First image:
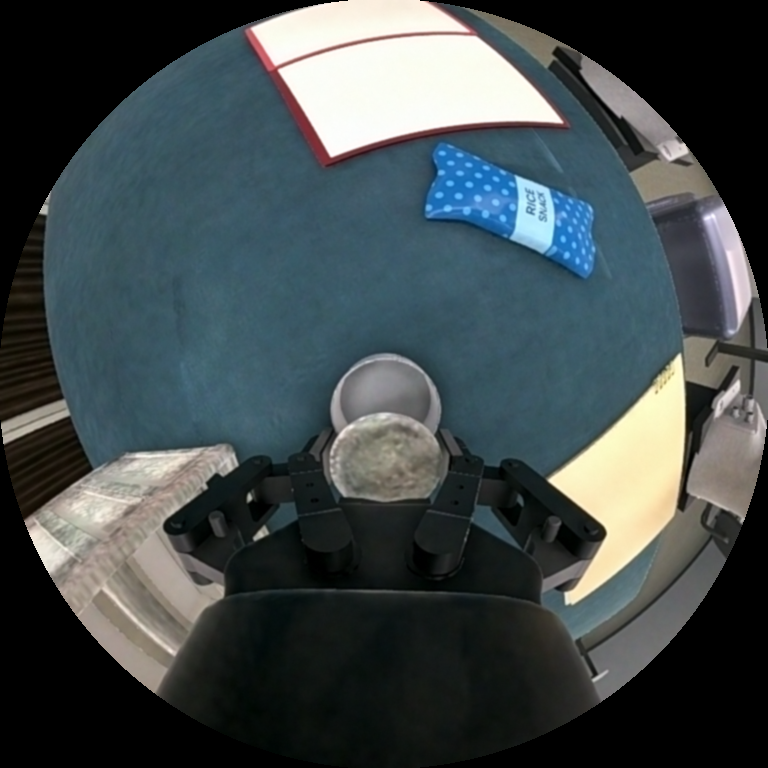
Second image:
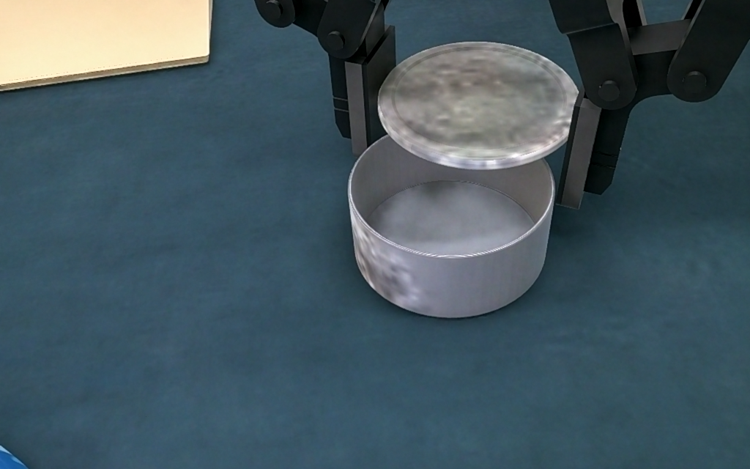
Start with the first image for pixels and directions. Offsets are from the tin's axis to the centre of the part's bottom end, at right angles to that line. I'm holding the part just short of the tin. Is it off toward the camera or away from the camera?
It's off away from the camera.
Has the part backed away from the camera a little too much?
Yes
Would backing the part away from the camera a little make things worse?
Yes
